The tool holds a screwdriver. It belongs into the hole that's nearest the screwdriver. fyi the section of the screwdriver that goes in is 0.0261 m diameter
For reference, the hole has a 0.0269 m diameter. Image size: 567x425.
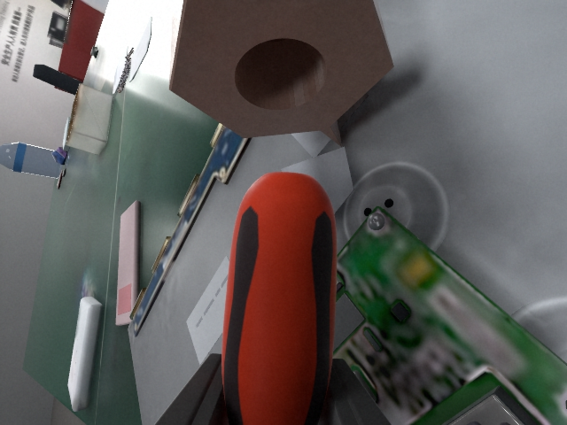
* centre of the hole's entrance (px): [280, 79]
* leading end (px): [288, 174]
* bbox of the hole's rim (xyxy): [234, 38, 326, 109]
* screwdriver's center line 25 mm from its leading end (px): [282, 274]
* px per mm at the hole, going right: 3.4
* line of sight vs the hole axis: 47.1 degrees
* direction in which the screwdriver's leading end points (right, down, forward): [0.06, -1.00, 0.07]
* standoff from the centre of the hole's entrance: 31.6 mm
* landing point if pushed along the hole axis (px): [278, 73]
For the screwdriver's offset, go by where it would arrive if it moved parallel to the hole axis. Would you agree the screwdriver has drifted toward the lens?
Yes
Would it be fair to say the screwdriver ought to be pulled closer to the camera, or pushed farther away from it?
pushed
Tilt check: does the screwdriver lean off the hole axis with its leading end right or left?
right
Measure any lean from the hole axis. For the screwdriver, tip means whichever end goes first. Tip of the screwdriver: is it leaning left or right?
Right.
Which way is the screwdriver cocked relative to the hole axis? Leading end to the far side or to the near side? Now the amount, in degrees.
12.5 degrees to the near side
